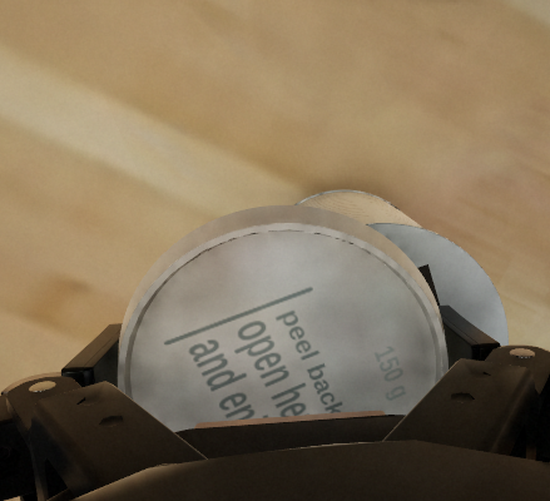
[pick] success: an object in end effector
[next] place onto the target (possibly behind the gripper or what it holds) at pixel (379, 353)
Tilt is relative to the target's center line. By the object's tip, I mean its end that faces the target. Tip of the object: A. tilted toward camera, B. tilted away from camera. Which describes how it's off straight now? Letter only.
A

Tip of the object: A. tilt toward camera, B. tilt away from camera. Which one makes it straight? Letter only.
B

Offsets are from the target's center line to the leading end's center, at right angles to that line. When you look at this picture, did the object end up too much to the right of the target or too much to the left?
left

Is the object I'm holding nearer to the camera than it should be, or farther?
It's nearer than it should be.
